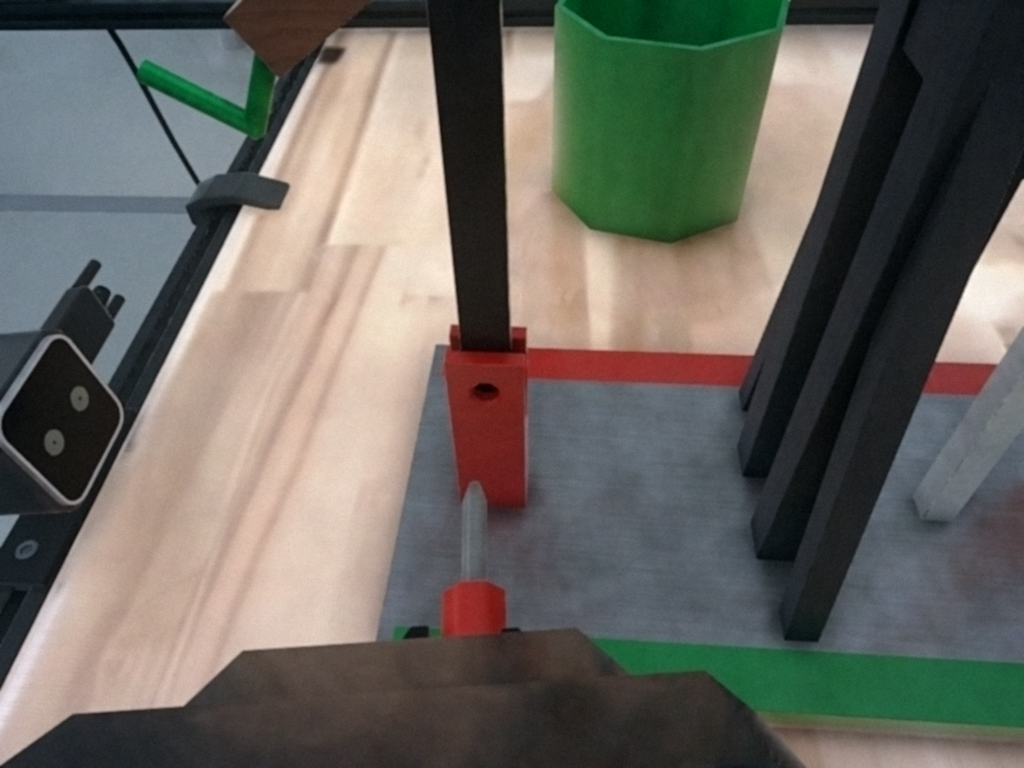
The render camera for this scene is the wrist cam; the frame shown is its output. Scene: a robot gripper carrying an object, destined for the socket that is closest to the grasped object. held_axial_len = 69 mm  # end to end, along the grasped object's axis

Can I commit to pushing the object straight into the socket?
No. Swing the object's back end 5.7° left and 4.2° to the far side, pivoting on its leading end. Shift the object 3 mm to the near side. Then slide it straight in.

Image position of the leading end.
(474, 483)

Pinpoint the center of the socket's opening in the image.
(485, 394)

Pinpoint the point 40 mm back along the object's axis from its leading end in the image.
(474, 625)

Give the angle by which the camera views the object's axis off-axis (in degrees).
51.1°

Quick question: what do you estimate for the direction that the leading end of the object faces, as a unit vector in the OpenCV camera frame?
[-0.04, -0.69, 0.72]

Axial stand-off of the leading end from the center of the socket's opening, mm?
28 mm

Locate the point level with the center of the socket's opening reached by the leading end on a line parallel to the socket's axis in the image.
(485, 401)
